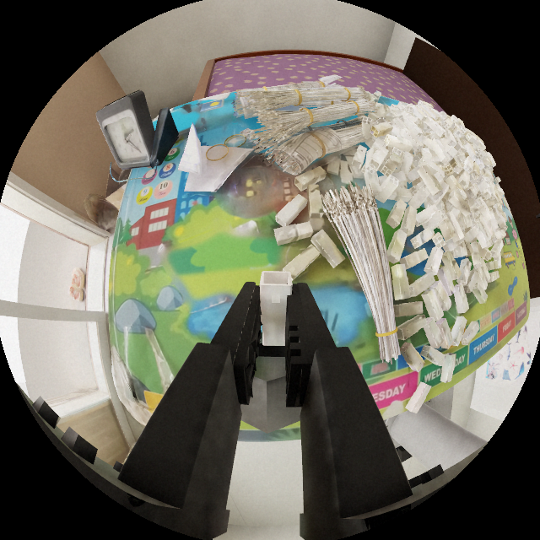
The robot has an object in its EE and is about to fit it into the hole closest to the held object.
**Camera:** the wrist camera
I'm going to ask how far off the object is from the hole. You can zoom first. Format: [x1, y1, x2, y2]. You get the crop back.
[220, 260, 340, 380]
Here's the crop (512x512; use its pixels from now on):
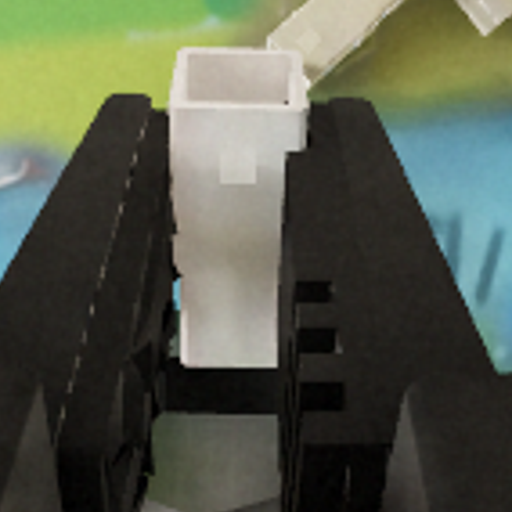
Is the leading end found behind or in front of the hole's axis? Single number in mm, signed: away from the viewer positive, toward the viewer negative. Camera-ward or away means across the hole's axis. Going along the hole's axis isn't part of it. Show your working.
Leading end at [233, 332], hole at [215, 383]
Gap along the axis ≈ 5.4 mm
Pushed straight in, it lands at [232, 384]
Its miss has a component of 1.3 px toward the viewer
Scale that way ≈ 4.72 px/mm
Offset = 1.3 / 4.72 = 0.3 mm
Answer: -0.3
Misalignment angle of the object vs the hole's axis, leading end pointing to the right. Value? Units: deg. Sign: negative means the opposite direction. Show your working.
Leading end at [233, 332]
20 mm back along its center line: [237, 146]
If it were straight, that would be at [234, 114]
The difference has a component of 2.2 px to the right
At about 12.34 px/mm, that's 2.2 / 12.34 = 0.2 mm
Its back end leans asin(0.2 / 20) = 1° that way, so its leading end points to the left
Answer: -1
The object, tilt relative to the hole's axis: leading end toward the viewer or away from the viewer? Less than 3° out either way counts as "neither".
away
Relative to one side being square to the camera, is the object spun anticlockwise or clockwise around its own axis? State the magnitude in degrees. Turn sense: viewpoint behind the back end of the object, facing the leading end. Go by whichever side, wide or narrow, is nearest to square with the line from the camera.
0°
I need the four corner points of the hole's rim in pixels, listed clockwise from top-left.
[158, 355], [280, 357], [282, 415], [142, 411]
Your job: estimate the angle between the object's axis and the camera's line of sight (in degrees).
45°
